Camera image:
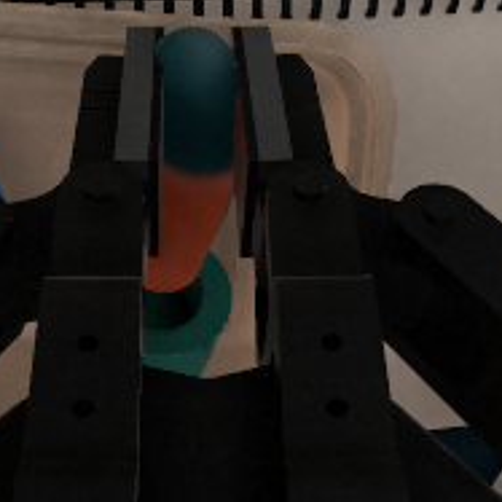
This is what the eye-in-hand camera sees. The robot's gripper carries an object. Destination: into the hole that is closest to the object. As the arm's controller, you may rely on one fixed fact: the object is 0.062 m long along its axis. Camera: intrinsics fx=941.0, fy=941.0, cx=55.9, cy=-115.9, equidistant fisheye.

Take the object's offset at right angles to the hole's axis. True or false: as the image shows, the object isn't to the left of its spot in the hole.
False

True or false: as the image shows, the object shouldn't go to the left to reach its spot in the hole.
True

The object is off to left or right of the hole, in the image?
Left

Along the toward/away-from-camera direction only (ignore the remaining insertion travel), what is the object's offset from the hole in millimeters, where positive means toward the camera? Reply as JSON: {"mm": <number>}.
{"mm": 1.7}

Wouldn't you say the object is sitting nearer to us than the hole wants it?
Yes

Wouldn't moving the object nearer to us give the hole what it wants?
No

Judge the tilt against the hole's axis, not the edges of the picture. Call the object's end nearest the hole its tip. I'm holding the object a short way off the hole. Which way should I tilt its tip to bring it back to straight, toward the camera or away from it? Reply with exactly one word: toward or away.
away

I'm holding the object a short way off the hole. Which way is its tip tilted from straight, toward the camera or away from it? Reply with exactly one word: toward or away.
toward
